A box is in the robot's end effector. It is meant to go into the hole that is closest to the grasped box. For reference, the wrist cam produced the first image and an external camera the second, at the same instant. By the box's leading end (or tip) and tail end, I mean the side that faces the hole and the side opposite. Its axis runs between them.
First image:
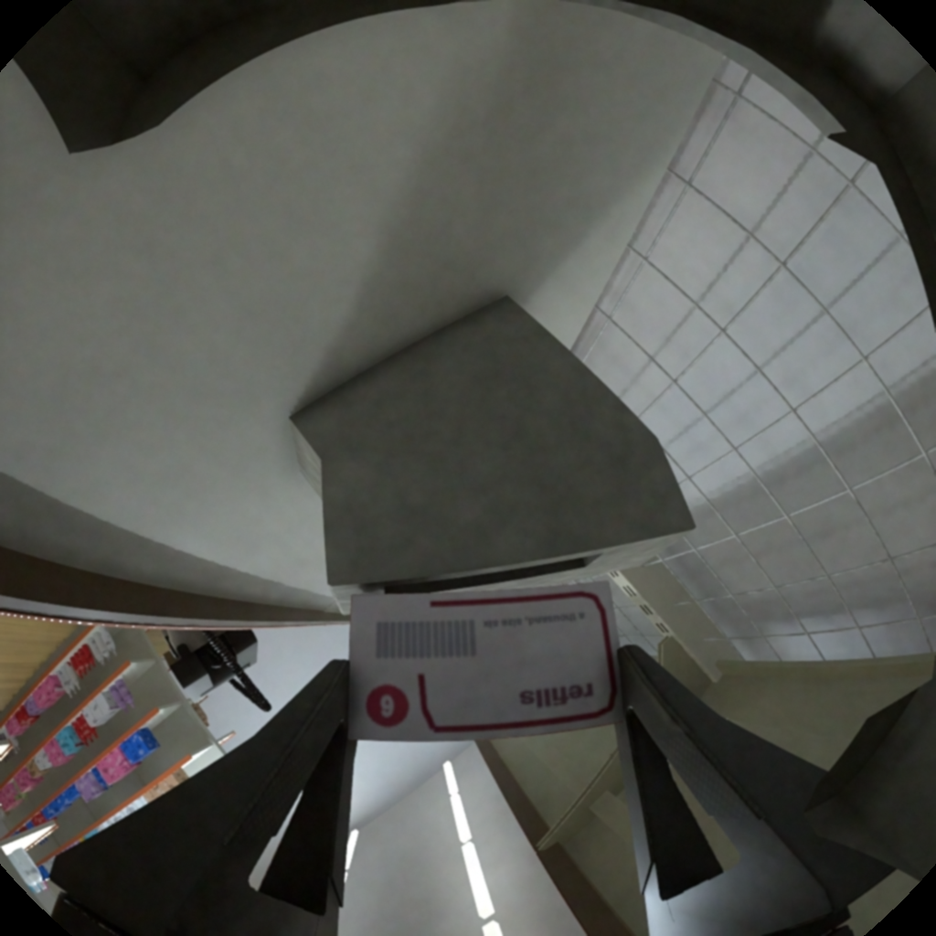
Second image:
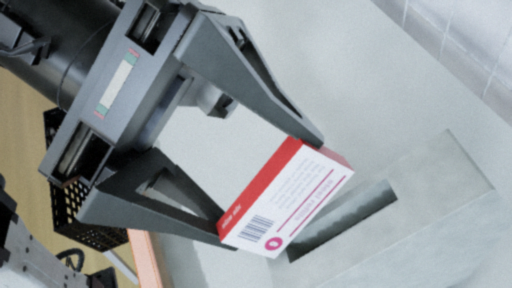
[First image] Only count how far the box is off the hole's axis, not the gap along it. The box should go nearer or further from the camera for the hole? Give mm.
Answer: Further, 12.8 mm.
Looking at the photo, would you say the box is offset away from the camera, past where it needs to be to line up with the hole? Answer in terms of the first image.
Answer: No
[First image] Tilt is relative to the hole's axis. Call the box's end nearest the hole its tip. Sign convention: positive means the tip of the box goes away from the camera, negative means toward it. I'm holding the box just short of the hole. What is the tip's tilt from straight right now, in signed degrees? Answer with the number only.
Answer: 5
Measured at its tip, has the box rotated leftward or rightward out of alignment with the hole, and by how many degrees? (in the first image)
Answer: Rightward, 8°
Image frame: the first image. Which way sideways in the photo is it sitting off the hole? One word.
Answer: left
